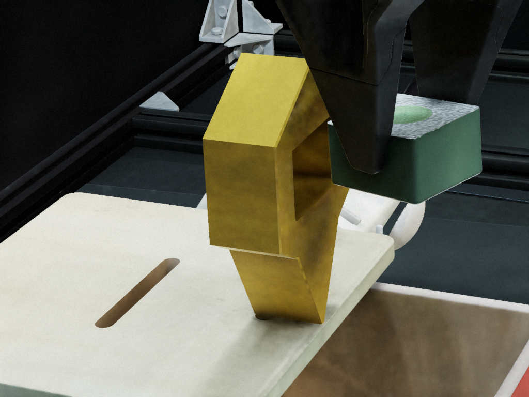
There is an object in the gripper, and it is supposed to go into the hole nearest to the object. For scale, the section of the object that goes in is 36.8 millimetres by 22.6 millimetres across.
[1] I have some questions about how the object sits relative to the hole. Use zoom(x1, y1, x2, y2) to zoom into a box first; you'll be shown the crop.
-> zoom(269, 0, 529, 260)
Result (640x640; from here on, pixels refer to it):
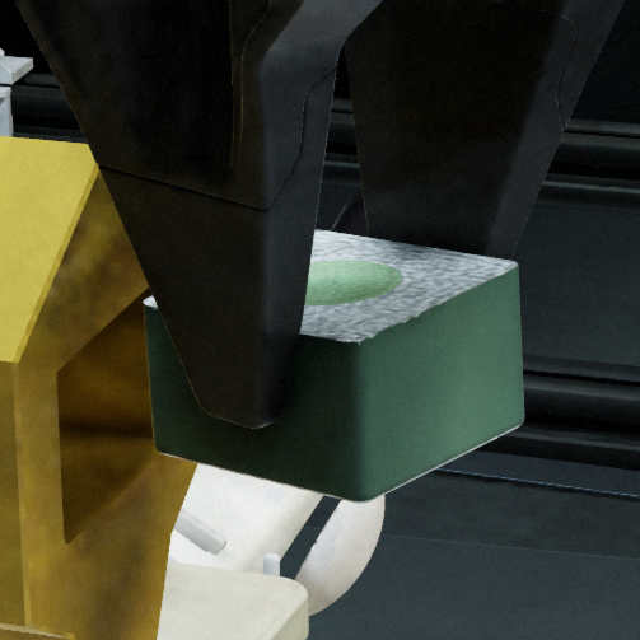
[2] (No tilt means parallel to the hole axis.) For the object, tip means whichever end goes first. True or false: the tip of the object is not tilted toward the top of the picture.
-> False
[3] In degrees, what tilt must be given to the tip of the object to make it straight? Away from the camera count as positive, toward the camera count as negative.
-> -18°
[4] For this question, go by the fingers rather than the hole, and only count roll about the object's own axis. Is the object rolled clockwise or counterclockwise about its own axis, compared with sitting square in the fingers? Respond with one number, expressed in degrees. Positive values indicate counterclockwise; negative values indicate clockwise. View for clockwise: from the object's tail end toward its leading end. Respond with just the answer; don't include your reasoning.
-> 6
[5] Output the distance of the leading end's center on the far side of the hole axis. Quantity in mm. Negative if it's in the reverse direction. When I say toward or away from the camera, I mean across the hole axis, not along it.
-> -2.4
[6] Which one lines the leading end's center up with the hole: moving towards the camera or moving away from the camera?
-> Away
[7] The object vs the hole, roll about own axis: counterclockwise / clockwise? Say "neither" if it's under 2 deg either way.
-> neither
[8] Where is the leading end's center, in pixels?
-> [228, 339]
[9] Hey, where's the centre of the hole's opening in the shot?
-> [117, 406]
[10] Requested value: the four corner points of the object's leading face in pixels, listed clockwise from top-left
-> [136, 300], [306, 227], [315, 376], [148, 454]
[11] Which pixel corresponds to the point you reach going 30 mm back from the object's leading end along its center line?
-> [404, 374]
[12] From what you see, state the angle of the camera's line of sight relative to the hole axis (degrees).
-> 69 deg
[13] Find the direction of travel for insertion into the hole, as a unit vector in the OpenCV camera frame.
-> [-0.91, -0.12, 0.39]
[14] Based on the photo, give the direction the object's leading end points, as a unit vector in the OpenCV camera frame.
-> [-0.73, -0.18, 0.66]
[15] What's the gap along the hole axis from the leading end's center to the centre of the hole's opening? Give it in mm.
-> 15.9 mm
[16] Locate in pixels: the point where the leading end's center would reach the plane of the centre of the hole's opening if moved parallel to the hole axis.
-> [120, 327]
